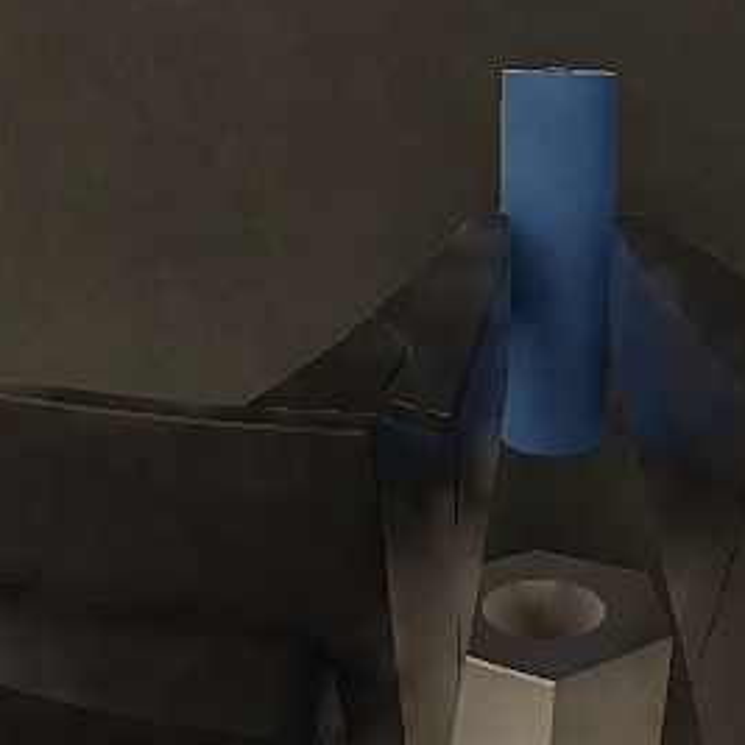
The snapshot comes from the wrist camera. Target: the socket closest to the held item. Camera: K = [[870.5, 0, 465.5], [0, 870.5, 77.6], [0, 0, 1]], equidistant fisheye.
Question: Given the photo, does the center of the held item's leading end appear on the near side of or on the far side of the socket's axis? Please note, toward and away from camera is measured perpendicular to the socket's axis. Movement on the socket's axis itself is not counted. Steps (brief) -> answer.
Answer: Leading end at (552, 439), socket at (544, 607)
Gap along the axis ≈ 22.0 mm
Pushed straight in, it lands at (547, 576)
Its miss has a component of 31.7 px to the far side
Scale that way ≈ 3.44 px/mm
Offset = 31.7 / 3.44 = 9.2 mm
Answer: Far side
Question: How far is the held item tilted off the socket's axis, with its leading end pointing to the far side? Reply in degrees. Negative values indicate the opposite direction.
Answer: 6
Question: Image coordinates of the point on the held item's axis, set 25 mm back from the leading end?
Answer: (557, 267)
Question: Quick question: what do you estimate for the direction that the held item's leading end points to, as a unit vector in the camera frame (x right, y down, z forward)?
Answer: [0.00, 1.00, 0.05]
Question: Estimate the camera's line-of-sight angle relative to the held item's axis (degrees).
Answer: 63°
